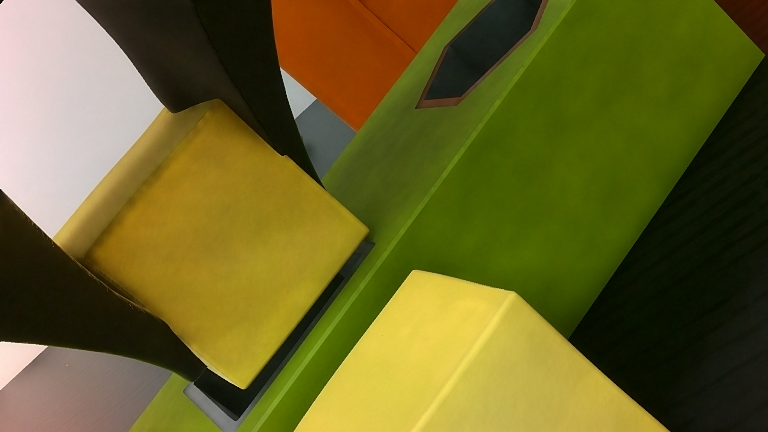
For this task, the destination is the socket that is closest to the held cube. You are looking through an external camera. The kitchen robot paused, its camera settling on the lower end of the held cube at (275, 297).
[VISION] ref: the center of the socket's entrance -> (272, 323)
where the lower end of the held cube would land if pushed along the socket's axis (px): (288, 307)
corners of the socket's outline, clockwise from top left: (302, 238), (362, 254), (236, 423), (192, 383)

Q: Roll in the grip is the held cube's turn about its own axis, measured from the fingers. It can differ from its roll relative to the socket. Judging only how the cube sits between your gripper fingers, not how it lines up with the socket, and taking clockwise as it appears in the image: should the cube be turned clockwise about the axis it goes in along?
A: No

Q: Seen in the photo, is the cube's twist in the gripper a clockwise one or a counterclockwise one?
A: It's a clockwise twist.

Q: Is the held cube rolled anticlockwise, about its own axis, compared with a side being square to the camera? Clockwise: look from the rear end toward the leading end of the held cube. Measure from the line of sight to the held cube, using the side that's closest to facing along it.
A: yes
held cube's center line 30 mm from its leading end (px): (149, 188)
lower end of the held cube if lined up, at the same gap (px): (259, 312)

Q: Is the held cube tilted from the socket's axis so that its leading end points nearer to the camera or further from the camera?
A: further

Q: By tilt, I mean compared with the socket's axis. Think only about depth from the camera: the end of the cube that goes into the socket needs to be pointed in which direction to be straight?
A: Toward the camera

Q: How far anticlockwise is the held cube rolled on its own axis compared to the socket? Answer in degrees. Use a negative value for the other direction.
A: 2

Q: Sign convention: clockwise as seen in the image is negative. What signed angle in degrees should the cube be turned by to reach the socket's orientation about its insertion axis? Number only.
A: -2

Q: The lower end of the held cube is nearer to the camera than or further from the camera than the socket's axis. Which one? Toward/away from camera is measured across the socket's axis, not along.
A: nearer

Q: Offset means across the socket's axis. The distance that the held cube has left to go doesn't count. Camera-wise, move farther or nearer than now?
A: Farther

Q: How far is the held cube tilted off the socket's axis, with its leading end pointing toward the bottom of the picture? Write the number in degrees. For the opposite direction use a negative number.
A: 2

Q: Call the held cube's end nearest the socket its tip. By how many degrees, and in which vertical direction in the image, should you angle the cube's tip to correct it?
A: 2° up
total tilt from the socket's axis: 4 deg
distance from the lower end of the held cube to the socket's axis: 4.4 mm
